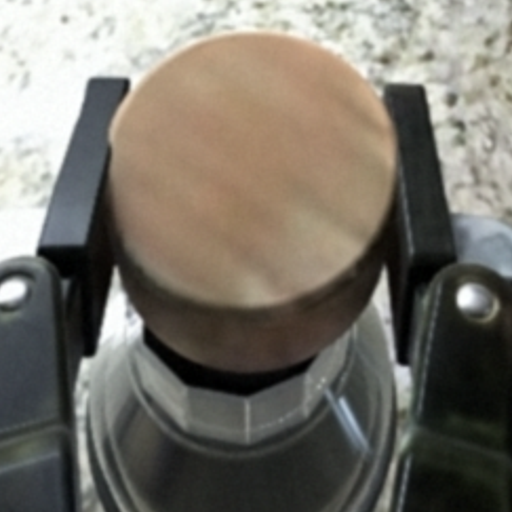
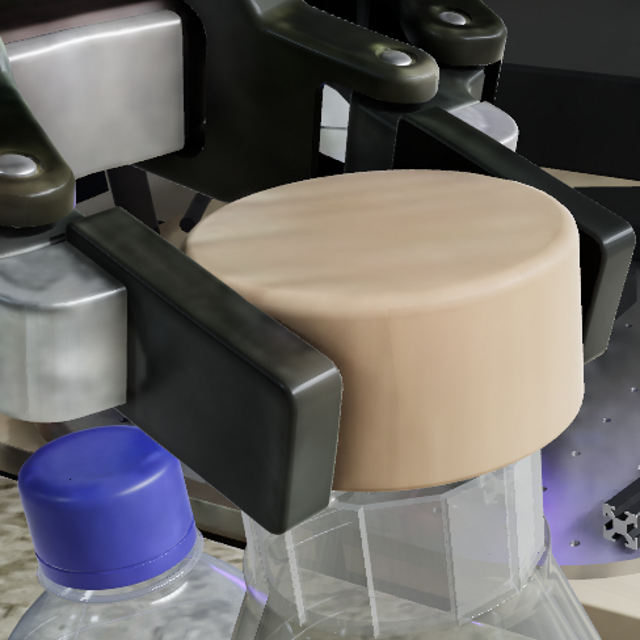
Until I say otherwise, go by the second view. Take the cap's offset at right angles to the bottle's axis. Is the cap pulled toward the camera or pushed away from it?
pulled
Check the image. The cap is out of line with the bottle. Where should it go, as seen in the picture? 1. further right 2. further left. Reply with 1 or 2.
2
